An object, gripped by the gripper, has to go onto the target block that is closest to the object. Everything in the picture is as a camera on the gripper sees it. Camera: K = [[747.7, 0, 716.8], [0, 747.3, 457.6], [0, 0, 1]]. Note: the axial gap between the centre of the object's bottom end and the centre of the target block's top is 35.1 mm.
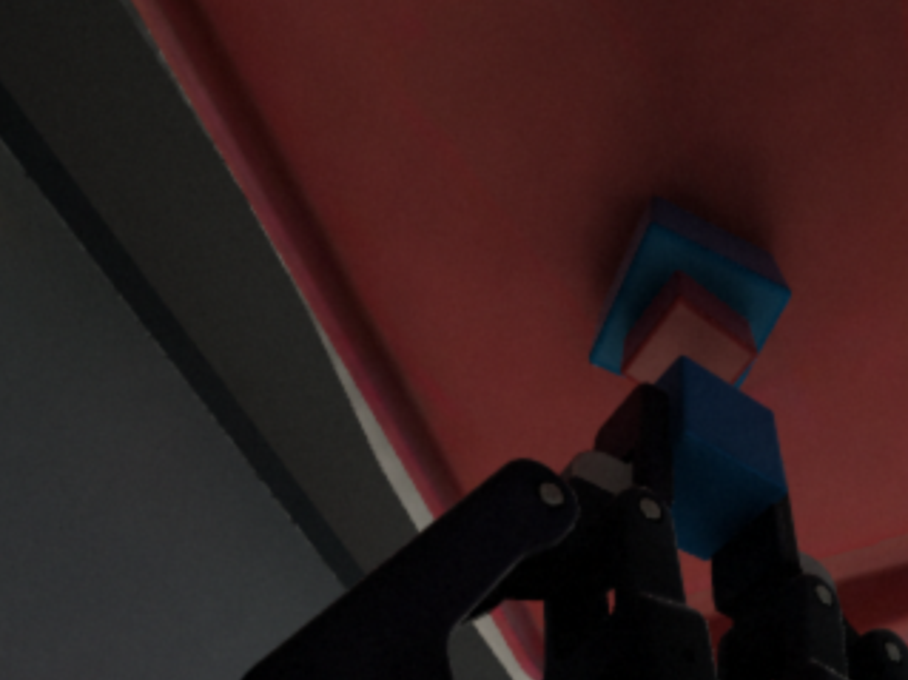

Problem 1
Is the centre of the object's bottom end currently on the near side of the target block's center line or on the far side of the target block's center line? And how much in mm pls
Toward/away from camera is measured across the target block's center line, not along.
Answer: 0 mm

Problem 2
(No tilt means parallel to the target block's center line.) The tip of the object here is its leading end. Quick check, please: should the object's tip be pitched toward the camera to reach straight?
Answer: No

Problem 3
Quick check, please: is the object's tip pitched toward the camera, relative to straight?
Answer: Yes
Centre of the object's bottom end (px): [692, 419]
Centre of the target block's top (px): [689, 364]
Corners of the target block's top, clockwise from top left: [678, 294], [760, 354], [698, 427], [618, 373]
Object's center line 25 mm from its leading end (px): [695, 491]
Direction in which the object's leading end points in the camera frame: [-0.06, -0.67, 0.74]
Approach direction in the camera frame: [-0.06, -0.49, 0.87]
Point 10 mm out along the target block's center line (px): [690, 377]
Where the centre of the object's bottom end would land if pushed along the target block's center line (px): [688, 365]
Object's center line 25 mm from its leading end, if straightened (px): [696, 471]
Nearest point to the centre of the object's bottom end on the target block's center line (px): [693, 418]
